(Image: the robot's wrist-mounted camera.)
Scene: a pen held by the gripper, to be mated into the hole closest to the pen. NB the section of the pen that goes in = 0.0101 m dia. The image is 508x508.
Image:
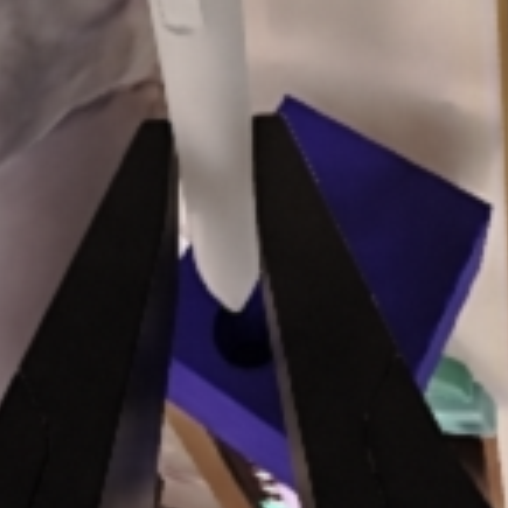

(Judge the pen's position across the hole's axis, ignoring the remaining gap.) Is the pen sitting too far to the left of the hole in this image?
Yes
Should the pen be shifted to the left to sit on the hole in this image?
No
